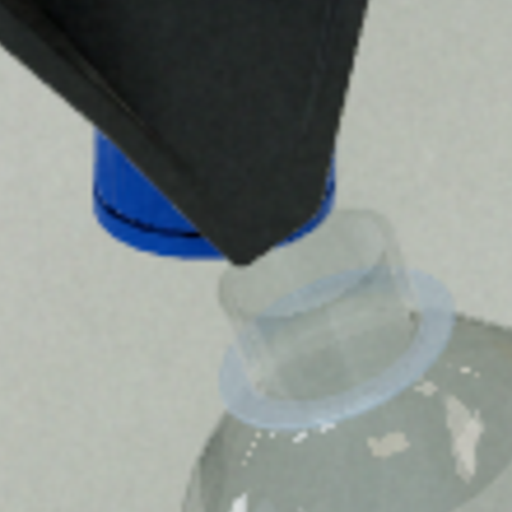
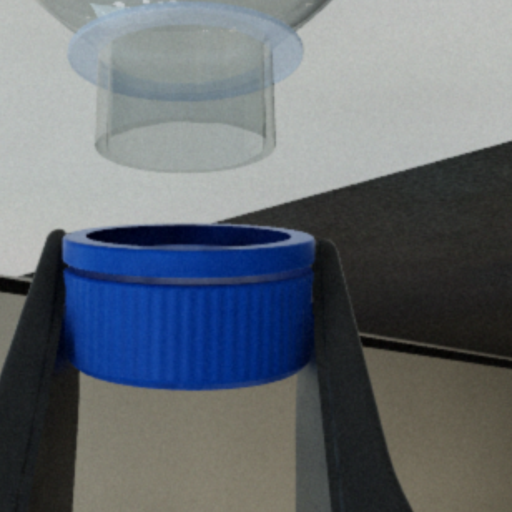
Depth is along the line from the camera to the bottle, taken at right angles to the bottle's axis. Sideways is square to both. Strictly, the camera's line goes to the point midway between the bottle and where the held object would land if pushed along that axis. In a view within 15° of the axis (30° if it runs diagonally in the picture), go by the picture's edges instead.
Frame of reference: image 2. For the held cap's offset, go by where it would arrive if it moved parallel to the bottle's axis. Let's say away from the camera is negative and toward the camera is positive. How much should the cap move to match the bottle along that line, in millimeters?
-7.8 mm
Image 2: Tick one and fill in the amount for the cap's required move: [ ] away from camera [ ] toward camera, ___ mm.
Away from camera, 7.8 mm
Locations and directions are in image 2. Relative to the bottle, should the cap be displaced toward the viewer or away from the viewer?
Away from the viewer
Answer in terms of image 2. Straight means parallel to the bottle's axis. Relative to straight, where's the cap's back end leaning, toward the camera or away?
It's leaning away from the camera.
